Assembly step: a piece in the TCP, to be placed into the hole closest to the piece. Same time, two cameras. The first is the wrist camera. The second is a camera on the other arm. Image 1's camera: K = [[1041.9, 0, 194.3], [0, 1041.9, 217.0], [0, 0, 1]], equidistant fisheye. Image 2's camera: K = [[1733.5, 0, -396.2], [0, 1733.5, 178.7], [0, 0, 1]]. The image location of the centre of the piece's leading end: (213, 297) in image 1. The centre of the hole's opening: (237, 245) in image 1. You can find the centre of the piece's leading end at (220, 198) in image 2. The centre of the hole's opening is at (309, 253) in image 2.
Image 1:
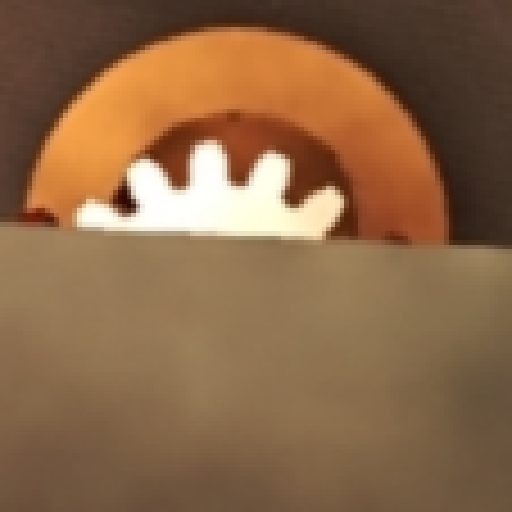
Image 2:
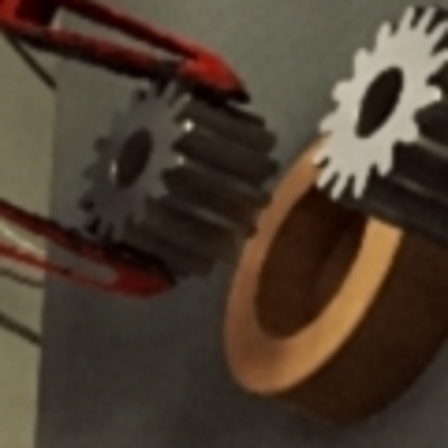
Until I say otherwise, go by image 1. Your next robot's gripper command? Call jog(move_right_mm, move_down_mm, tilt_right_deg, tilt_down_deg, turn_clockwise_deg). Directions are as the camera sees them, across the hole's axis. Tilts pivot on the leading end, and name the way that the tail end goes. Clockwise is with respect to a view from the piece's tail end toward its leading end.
jog(3.8, -2.9, -1, 9, 0)
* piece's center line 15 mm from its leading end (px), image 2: (167, 175)
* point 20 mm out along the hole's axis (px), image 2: (235, 220)
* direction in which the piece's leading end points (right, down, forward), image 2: [0.91, 0.37, 0.21]
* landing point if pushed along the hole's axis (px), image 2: (310, 238)
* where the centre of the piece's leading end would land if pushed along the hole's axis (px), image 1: (214, 262)
